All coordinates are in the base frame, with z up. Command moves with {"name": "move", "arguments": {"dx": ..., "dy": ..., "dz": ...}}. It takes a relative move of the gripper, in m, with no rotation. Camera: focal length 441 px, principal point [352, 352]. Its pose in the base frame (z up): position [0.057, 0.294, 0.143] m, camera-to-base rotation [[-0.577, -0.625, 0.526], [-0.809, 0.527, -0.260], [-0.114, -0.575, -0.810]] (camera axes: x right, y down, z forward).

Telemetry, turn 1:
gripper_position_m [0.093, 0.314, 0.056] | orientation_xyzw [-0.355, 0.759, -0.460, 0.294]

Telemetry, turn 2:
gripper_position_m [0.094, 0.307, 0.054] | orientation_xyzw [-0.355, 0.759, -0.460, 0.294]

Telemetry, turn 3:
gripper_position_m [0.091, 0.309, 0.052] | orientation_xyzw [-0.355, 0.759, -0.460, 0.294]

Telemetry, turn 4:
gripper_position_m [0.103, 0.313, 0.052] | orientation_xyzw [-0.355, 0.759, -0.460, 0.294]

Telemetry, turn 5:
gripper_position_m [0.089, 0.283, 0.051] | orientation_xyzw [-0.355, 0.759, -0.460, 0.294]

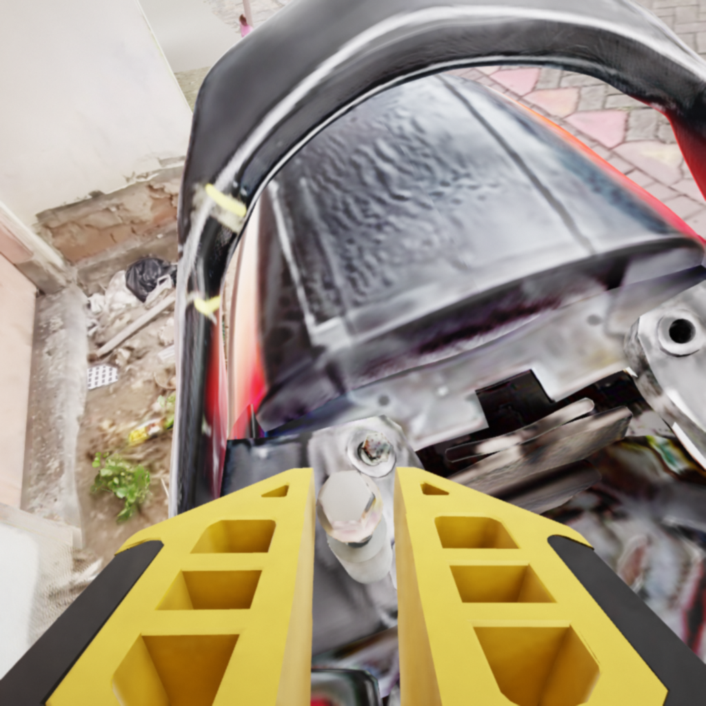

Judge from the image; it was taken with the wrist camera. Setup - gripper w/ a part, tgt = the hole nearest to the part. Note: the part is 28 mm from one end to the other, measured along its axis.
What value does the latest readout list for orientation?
[-0.355, 0.759, -0.460, 0.294]

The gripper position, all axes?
[0.089, 0.283, 0.051]

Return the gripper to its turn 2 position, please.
{"name": "move", "arguments": {"dx": 0.005, "dy": 0.024, "dz": 0.003}}

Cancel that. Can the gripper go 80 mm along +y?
{"name": "move", "arguments": {"dx": 0.000, "dy": 0.080, "dz": 0.000}}

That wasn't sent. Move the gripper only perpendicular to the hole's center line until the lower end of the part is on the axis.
{"name": "move", "arguments": {"dx": 0.001, "dy": 0.001, "dz": 0.000}}
